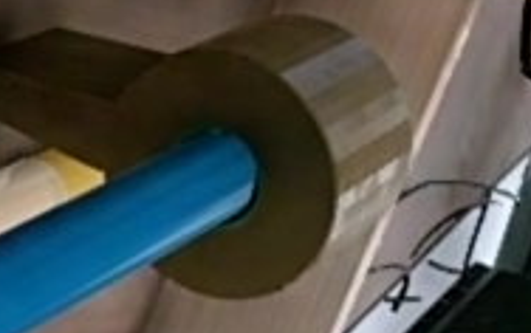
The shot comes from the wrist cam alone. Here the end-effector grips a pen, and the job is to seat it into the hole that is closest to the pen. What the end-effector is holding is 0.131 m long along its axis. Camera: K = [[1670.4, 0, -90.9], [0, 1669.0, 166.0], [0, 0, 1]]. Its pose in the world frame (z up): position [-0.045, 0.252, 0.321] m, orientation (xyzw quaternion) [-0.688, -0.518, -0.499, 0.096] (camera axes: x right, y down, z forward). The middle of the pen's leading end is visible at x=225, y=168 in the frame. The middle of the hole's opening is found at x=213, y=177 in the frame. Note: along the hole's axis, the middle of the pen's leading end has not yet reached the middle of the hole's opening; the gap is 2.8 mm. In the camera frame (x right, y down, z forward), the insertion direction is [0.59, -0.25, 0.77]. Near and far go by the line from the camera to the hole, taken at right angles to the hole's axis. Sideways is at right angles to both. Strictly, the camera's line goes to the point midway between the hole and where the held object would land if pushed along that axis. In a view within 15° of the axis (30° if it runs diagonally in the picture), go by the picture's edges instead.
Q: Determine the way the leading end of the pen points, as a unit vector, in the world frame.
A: [0.22, 0.98, 0.02]
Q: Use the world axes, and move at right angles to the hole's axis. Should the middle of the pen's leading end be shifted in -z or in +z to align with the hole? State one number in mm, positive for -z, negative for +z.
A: 3
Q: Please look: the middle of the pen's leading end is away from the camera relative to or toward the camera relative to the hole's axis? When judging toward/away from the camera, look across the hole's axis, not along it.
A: toward
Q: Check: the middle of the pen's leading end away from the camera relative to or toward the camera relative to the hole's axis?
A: toward
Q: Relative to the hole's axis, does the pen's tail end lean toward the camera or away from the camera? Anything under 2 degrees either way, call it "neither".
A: neither
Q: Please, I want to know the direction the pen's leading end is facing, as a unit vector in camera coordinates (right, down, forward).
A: [0.61, -0.25, 0.75]
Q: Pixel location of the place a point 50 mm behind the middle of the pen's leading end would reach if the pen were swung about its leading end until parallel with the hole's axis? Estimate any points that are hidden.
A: x=78, y=250
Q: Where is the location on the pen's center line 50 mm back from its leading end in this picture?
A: x=71, y=249
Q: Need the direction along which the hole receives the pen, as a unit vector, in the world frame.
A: [0.23, 0.97, 0.00]
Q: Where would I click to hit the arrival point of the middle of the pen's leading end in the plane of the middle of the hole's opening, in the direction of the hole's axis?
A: x=232, y=164
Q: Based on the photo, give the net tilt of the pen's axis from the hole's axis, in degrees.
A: 1 degree
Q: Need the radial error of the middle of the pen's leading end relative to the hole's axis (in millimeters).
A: 5 mm
